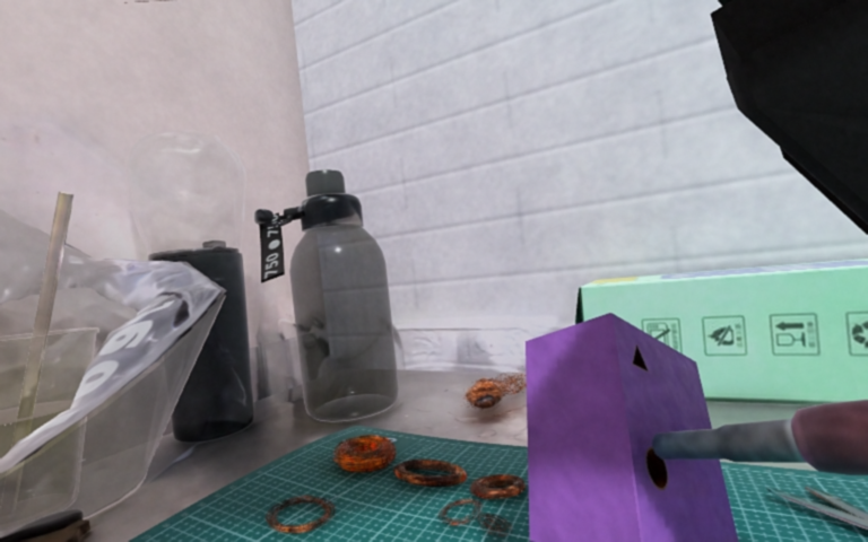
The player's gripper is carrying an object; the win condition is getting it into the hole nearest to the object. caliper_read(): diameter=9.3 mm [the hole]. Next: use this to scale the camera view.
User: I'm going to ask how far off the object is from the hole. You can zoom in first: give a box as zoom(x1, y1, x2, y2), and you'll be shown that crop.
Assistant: zoom(580, 330, 780, 530)
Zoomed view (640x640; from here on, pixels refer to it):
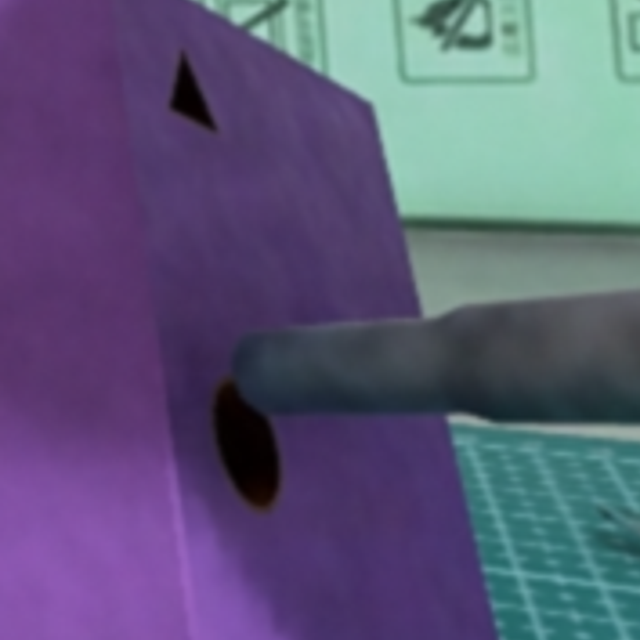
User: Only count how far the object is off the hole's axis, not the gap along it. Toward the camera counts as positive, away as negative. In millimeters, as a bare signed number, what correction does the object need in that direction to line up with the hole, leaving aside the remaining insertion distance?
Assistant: -4.0
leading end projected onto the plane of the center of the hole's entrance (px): [205, 377]
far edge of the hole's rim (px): [274, 440]
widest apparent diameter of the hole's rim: 130 px
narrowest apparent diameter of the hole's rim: 55 px
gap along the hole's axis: 3.5 mm
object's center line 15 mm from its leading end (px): [453, 364]
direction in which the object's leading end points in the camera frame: [-0.63, 0.32, 0.71]
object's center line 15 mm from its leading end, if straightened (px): [449, 354]
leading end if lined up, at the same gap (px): [289, 440]
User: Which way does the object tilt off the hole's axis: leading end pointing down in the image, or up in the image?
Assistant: up
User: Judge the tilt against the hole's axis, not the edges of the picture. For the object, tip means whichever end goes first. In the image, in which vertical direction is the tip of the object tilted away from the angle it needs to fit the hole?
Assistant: Up
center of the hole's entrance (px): [247, 442]
